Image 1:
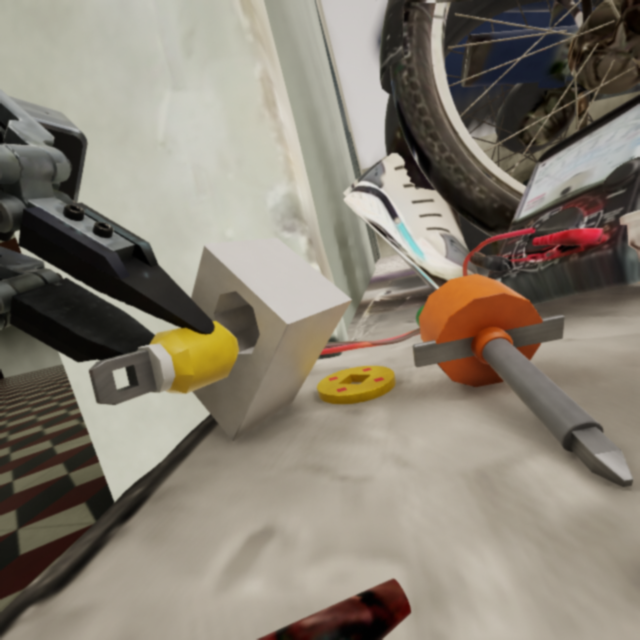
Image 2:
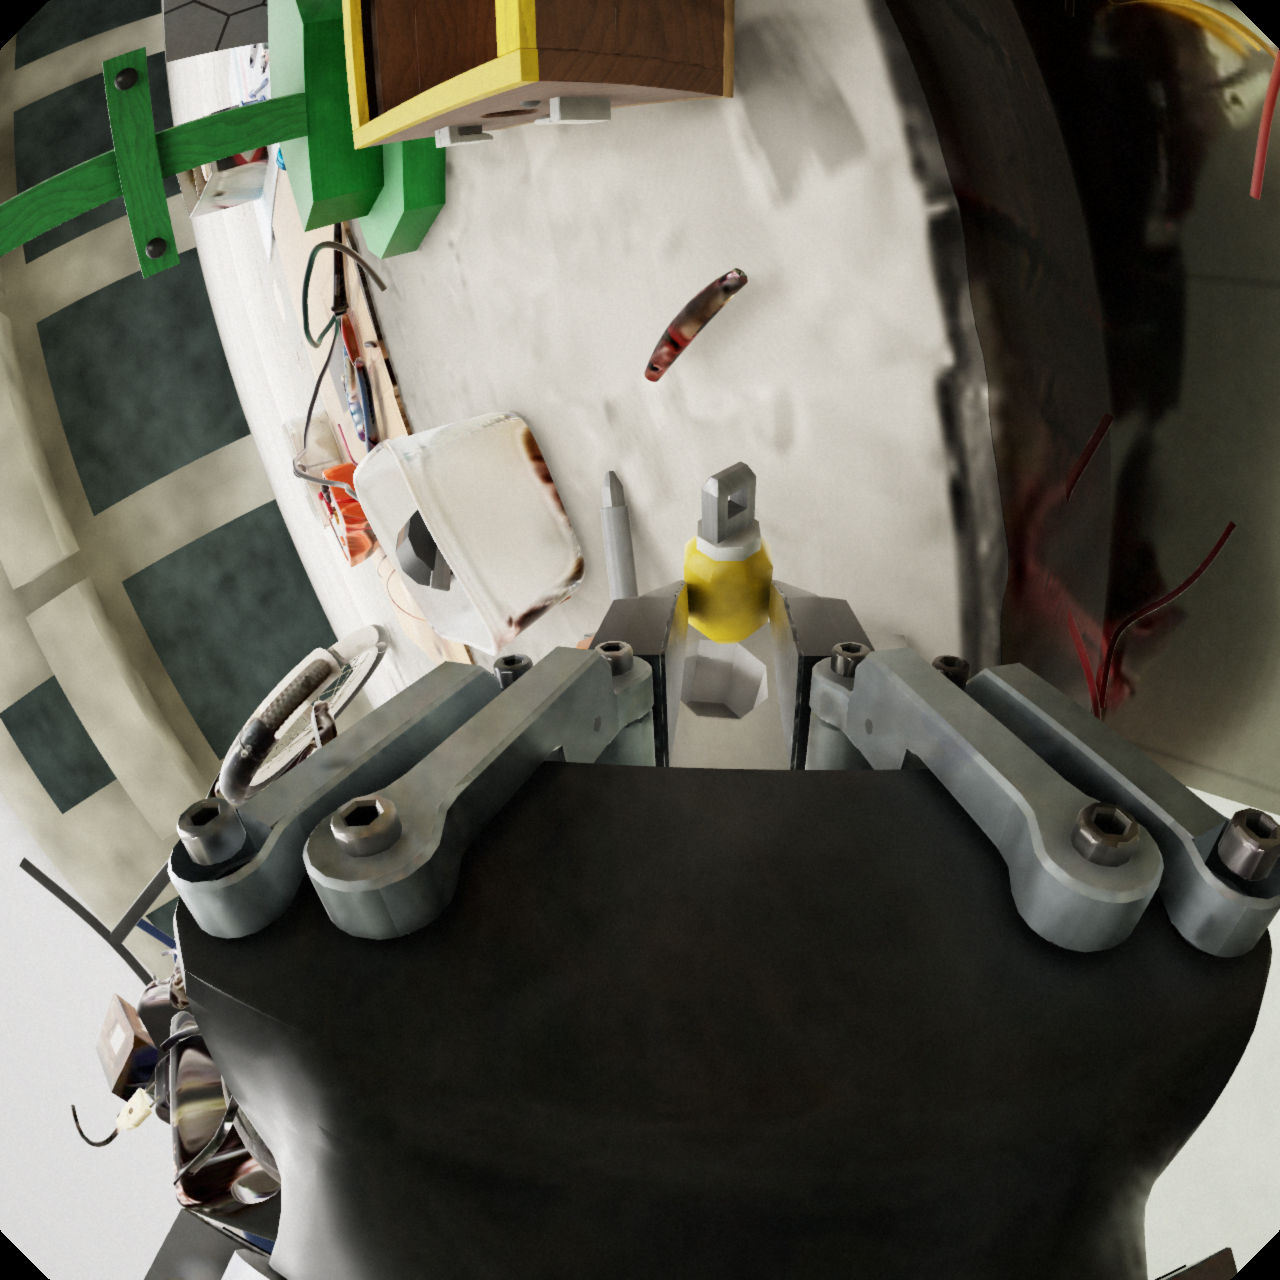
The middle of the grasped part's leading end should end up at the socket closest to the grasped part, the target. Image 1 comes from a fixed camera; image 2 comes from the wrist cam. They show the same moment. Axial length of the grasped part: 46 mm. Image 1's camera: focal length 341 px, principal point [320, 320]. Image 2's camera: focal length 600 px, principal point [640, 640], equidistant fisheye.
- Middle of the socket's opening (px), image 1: [235, 323]
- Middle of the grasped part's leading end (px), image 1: [228, 345]
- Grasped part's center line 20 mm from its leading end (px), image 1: [182, 359]
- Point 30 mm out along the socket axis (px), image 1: [165, 346]
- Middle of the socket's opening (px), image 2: [718, 677]
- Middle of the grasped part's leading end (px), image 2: [726, 629]
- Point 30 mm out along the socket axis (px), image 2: [736, 592]
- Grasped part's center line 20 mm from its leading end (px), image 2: [727, 568]
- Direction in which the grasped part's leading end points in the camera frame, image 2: [0.08, 0.69, 0.72]
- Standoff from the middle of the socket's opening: 9.4 mm
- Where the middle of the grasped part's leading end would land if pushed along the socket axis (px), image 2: [721, 653]
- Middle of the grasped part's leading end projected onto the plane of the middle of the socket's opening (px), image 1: [247, 337]

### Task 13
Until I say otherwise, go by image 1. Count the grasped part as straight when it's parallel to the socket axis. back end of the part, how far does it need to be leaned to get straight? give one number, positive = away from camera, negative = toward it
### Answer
+5.9°

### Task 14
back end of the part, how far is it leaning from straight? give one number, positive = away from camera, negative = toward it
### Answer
-5.9°

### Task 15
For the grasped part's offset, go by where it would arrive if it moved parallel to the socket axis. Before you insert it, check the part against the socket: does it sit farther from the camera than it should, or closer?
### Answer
Closer

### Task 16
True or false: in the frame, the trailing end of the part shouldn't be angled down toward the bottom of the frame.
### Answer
False

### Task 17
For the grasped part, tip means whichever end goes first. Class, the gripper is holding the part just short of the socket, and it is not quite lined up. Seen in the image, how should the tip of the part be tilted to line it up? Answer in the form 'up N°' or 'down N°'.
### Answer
up 2.9°

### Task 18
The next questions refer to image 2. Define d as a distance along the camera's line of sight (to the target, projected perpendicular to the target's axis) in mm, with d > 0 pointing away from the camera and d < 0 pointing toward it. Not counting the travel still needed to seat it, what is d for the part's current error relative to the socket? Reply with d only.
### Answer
8.1

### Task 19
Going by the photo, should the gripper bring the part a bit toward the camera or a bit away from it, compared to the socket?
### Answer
A bit toward the camera, 8.1 mm.

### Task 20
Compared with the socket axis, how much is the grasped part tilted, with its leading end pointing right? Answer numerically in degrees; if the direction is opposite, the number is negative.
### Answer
6.6

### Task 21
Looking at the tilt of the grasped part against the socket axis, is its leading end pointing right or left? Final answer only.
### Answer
Right
